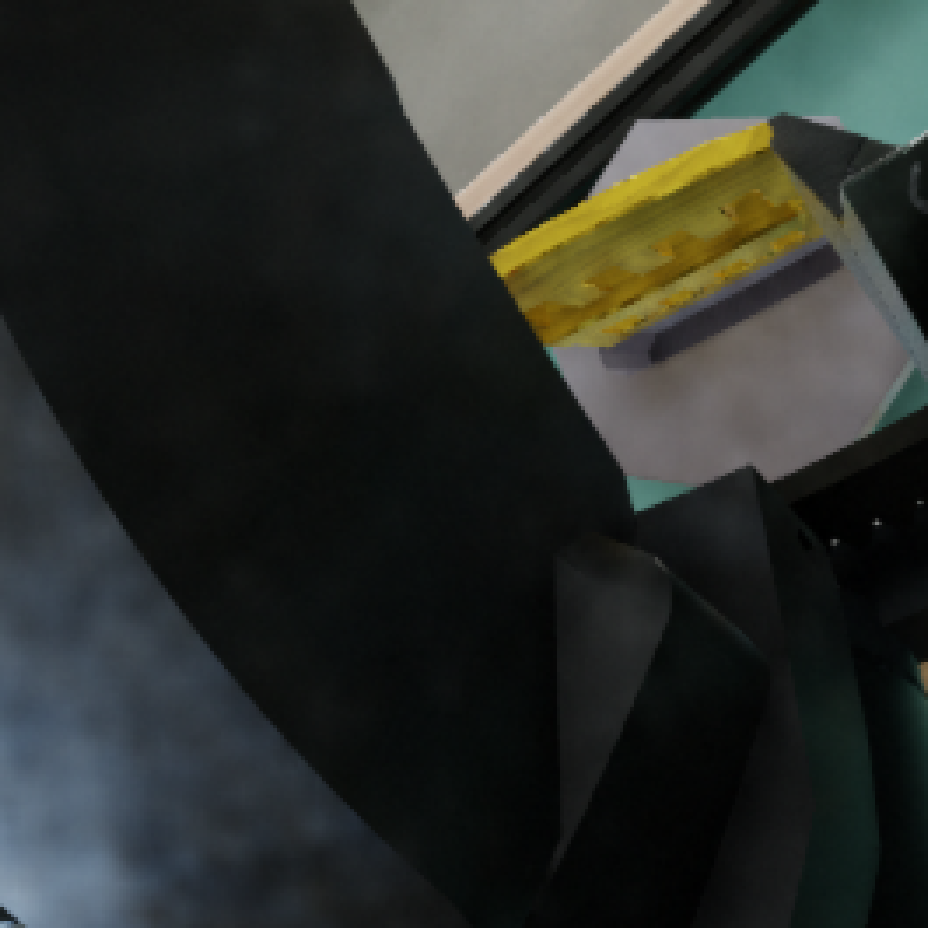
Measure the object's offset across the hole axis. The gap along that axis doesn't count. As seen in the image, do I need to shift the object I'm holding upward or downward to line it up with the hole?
downward
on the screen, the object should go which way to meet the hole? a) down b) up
a
